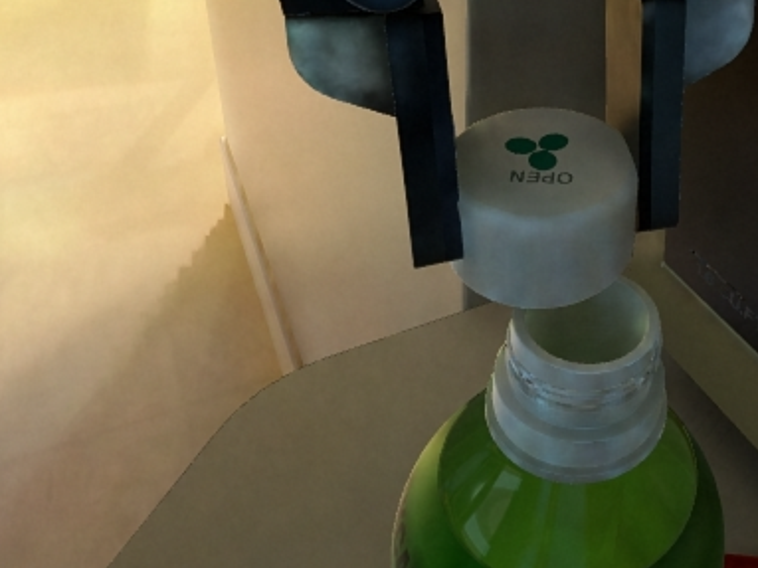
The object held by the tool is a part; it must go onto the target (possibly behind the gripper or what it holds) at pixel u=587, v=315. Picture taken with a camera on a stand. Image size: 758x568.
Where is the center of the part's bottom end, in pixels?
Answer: (541, 243)

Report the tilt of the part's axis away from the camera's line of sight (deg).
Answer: 47

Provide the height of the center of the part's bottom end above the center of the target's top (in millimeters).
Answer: 12

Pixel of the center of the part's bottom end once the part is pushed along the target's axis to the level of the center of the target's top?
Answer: (537, 300)

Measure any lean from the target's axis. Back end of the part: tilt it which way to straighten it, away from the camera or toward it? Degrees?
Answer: Away from the camera, 3°

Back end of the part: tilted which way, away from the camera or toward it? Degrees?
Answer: Toward the camera, 3°

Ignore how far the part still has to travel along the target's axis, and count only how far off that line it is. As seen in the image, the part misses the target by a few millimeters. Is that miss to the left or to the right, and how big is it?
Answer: To the left, 9 mm

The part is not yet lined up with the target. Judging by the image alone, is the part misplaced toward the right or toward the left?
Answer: Toward the left

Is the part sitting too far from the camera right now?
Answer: Yes

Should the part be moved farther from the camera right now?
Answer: No

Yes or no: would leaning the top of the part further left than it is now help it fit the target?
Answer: no

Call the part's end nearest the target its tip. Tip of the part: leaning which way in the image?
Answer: Right
